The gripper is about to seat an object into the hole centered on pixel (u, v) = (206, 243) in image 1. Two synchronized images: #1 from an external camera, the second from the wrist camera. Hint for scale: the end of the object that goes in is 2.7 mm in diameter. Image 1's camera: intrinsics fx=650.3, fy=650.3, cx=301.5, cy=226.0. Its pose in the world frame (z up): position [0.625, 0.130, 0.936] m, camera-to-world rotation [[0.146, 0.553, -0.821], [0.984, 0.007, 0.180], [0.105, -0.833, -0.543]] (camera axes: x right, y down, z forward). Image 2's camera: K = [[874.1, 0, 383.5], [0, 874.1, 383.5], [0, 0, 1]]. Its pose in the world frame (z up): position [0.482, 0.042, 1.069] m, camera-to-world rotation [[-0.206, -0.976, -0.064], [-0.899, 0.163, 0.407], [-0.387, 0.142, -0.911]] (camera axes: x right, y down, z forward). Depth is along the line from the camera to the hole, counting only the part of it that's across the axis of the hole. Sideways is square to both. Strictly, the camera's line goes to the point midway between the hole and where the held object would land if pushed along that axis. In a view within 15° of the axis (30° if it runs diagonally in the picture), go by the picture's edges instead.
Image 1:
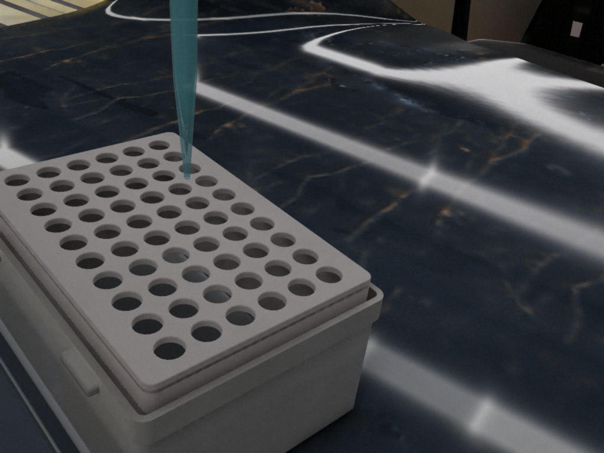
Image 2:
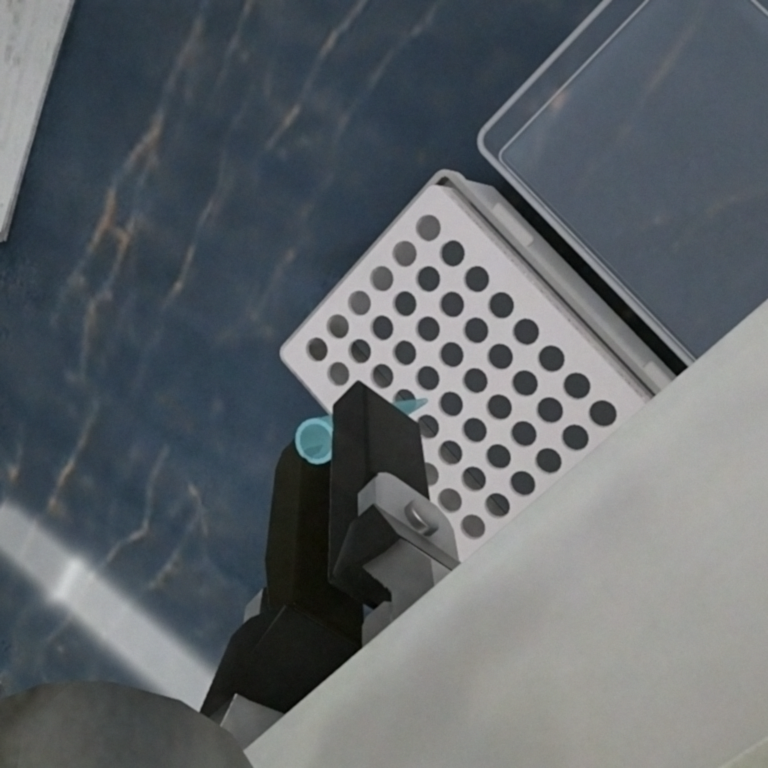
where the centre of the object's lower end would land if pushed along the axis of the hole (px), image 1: (186, 235)
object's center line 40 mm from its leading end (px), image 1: (184, 42)
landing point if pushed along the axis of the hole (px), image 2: (448, 390)
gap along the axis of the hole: 19.7 mm
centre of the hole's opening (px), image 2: (427, 378)
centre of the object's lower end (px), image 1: (187, 178)
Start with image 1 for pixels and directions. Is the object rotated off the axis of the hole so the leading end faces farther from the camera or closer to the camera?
farther
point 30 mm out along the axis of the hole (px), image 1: (209, 154)
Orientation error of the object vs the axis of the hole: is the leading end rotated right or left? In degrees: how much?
right, 1°
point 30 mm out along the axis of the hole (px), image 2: (389, 393)
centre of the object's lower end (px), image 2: (425, 400)
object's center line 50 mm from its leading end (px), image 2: (352, 426)
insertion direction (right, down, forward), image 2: [0.39, -0.14, 0.91]
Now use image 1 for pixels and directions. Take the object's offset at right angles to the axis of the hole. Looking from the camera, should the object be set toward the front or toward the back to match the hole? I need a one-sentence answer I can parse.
It should be set toward the front.
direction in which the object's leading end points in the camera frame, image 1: [-0.09, 0.81, 0.58]
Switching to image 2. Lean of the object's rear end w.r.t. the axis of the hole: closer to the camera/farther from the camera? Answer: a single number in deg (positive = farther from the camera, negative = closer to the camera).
-2
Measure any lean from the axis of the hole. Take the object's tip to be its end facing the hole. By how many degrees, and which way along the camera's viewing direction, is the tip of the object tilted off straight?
2° away from the camera
